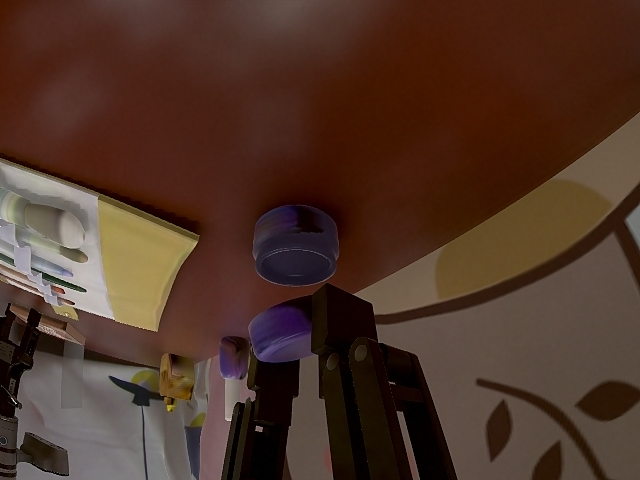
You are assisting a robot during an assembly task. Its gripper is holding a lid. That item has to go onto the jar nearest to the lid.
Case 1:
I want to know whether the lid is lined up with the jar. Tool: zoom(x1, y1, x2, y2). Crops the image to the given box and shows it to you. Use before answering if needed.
zoom(220, 200, 370, 350)
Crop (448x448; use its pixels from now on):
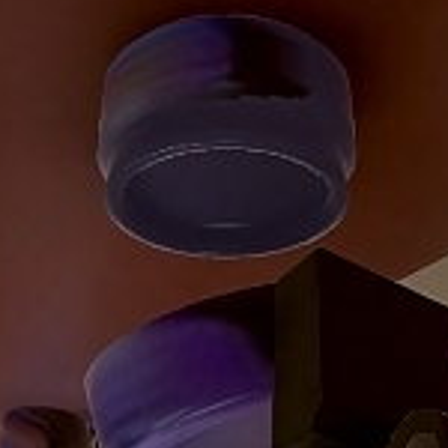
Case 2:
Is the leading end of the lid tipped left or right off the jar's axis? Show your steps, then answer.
Leading end at [232, 354]
10 mm back along its center line: [257, 433]
If it were straight, that would be at [234, 437]
The difference has a component of 23.0 px right
At about 8.9 px/mm, that's 23.0 / 8.9 = 2.6 mm
Its rear end leans asin(2.6 / 10) = 15° that way, so its leading end points left
Final answer: Left
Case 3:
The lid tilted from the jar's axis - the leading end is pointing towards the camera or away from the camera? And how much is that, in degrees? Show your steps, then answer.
If it were straight, the lid would be seen about 72° from end-on
It's seen about 70° from end-on
Its rear end leans 72 - 70 = 2° towards the camera, so its leading end points away from the camera
Final answer: Away, 2°
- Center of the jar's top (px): [226, 207]
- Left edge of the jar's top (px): [104, 208]
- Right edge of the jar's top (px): [348, 206]
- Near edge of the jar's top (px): [225, 140]
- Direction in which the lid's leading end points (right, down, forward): [-0.31, -0.77, 0.55]
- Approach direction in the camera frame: [-0.05, -0.83, 0.56]
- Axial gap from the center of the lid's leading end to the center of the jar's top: 19.8 mm
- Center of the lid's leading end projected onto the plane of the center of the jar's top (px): [229, 207]
